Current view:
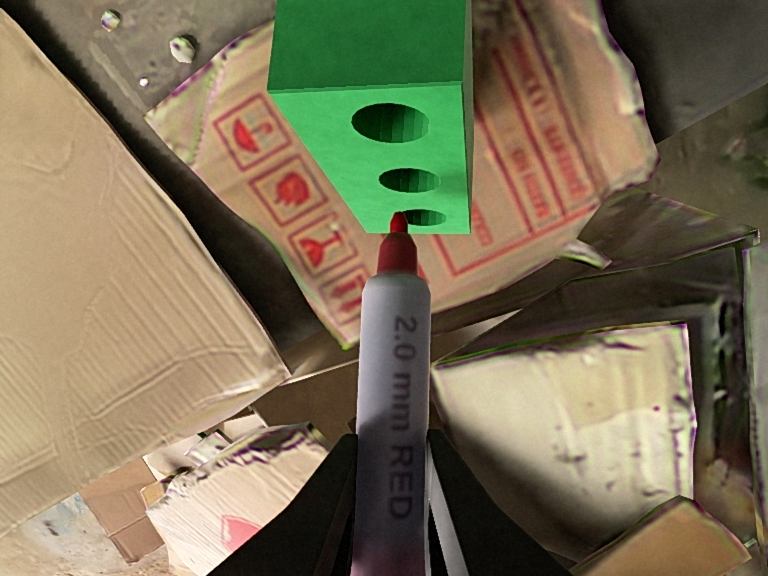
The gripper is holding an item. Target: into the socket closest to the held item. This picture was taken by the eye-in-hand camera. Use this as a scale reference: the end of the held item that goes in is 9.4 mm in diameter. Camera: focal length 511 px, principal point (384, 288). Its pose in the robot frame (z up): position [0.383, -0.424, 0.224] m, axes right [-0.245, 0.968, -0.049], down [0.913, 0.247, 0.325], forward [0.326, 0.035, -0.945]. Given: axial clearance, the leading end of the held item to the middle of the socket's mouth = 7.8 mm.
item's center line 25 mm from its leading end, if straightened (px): (393, 314)
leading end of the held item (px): (399, 211)
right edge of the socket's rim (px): (441, 182)
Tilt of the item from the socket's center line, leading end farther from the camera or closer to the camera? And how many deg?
1° closer
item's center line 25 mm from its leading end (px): (396, 314)
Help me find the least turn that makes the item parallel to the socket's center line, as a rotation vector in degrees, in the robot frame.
[1, -1, -1]
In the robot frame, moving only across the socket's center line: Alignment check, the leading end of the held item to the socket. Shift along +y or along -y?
+y
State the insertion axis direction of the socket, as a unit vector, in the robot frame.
[-0.85, -0.17, -0.50]
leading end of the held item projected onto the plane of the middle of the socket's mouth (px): (401, 180)
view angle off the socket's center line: 67°
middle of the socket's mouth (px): (409, 181)
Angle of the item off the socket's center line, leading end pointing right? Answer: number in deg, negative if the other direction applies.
-2
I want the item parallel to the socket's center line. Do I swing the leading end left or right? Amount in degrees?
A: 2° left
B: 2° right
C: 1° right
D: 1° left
B
